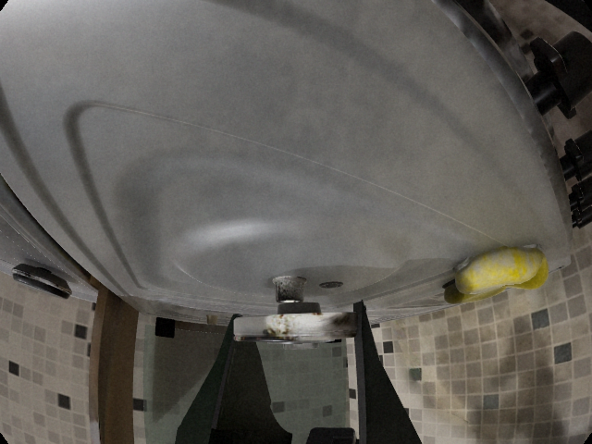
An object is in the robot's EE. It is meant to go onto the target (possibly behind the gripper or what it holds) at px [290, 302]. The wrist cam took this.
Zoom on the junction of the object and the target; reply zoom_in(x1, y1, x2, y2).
zoom_in(250, 260, 350, 360)
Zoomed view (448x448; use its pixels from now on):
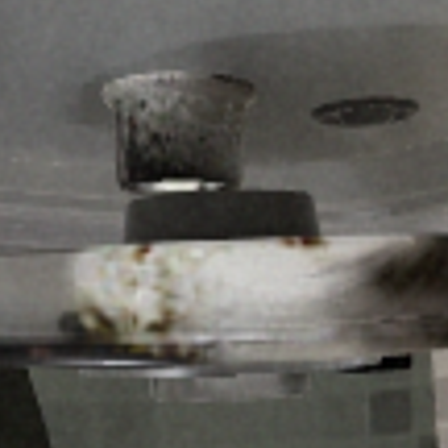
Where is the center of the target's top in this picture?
(180, 188)
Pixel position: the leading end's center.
(220, 202)
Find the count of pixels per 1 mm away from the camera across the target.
1.3
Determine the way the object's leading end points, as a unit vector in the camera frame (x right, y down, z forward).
[-0.04, -0.89, 0.45]
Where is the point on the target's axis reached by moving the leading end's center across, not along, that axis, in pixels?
(181, 207)
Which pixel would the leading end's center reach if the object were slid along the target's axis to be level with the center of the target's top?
(219, 183)
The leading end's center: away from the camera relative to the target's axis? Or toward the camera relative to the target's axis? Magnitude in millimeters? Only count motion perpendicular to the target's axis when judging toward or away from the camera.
Unclear from this view: somewhere between 8 mm toward and 6 mm away. A closer look or another angle would help.
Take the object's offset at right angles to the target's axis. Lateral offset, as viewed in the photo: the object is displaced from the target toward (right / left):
Right
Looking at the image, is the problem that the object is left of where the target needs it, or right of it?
It's right of it.
